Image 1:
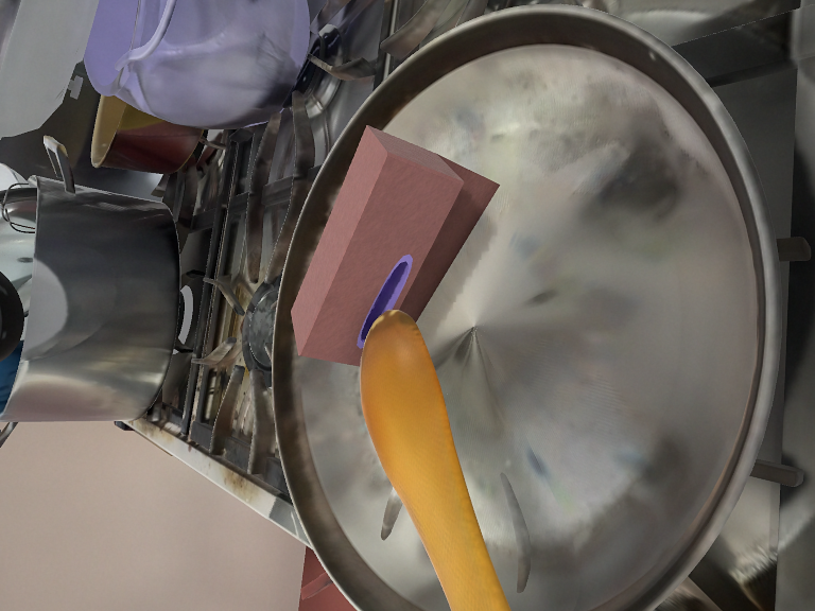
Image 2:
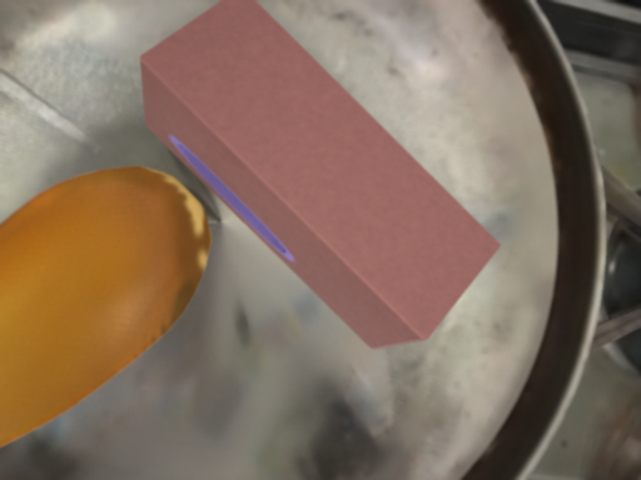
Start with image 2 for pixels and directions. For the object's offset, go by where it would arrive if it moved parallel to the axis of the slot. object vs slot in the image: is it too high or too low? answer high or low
high
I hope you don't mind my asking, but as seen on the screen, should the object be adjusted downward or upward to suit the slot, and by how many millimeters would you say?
Downward, 9 mm
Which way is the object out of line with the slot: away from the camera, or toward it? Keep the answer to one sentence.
It is out of line toward the camera.
